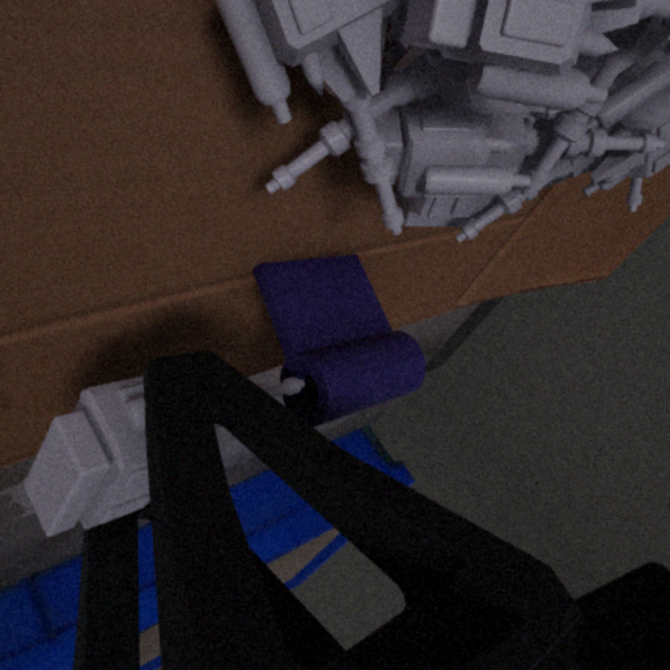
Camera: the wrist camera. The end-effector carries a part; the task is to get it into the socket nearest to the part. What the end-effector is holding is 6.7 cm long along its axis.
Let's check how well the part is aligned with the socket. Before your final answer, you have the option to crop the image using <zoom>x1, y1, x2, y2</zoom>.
<zoom>230, 320, 370, 460</zoom>
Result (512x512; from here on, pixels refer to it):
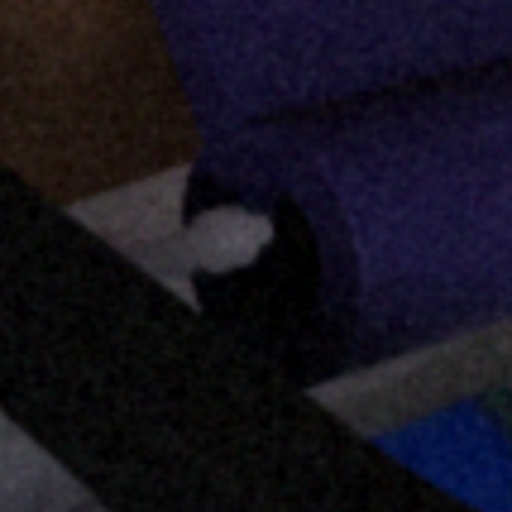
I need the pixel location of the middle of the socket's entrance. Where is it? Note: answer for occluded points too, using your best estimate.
(267, 256)
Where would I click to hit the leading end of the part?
(261, 228)
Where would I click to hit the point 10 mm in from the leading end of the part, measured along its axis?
(158, 258)
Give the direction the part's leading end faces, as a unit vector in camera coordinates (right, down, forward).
[0.66, -0.14, 0.74]
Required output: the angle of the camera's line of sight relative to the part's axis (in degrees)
46
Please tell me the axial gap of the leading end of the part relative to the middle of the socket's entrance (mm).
2.0
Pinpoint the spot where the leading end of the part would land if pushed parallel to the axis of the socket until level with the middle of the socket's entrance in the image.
(282, 222)
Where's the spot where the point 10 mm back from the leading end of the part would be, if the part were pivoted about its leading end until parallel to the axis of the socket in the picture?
(149, 259)
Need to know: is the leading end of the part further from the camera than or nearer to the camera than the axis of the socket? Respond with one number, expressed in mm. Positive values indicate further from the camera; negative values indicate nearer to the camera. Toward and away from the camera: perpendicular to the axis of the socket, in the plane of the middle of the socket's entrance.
-2.7
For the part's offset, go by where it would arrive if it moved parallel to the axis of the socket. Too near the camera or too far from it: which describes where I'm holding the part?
Too near the camera.
